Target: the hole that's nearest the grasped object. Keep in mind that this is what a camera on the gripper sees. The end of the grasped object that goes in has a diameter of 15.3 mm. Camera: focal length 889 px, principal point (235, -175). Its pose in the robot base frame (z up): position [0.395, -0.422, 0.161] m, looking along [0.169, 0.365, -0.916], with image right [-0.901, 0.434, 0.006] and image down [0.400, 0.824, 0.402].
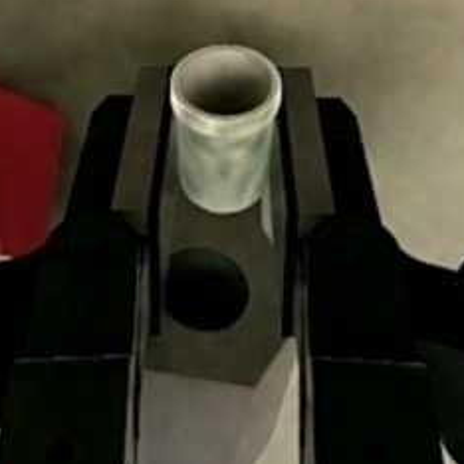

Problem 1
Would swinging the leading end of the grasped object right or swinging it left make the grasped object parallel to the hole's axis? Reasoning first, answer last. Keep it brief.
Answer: Leading end at (224, 181)
20 mm back along its center line: (225, 89)
If it were straight, that would be at (245, 86)
The difference has a component of 18.4 px left
At about 6.39 px/mm, that's 18.4 / 6.39 = 2.9 mm
Its rear end leans asin(2.9 / 20) = 8° that way, so its leading end points right
=> Left

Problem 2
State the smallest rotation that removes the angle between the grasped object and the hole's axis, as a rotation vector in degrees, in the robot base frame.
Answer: [2, -2, -9]

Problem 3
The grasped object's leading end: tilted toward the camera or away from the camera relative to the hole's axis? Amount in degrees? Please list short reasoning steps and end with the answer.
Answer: Leading end at (224, 181)
20 mm back along its center line: (225, 89)
If it were straight, that would be at (245, 86)
The difference has a component of 6.5 px toward the camera
At about 4.21 px/mm, that's 6.5 / 4.21 = 1.5 mm
Its rear end leans asin(1.5 / 20) = 4° that way, so its leading end points away from the camera
=> 4° away

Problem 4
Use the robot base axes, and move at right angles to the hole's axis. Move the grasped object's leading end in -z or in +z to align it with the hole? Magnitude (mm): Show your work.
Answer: Move right ≈ 0.4 mm, along [-0.80, 0.58, 0.16]
Move away from the camera ≈ 0.0 mm, along [-0.13, 0.10, -0.99]
z: 0.4 × 0.16 + 0.0 × -0.99 = 0.1 mm
=> 0.1 mm +z

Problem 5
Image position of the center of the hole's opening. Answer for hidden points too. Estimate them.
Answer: (202, 287)

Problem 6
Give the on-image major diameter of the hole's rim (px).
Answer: 95

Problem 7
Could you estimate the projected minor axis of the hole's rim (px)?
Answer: 82

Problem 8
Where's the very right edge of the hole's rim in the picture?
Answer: (248, 299)

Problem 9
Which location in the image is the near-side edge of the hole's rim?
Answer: (193, 329)

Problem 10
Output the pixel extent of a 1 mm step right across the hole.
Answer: 5.7

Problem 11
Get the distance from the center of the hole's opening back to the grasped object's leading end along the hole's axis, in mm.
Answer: 25.2

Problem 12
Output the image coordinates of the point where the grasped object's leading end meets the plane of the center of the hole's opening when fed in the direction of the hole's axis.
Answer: (200, 286)
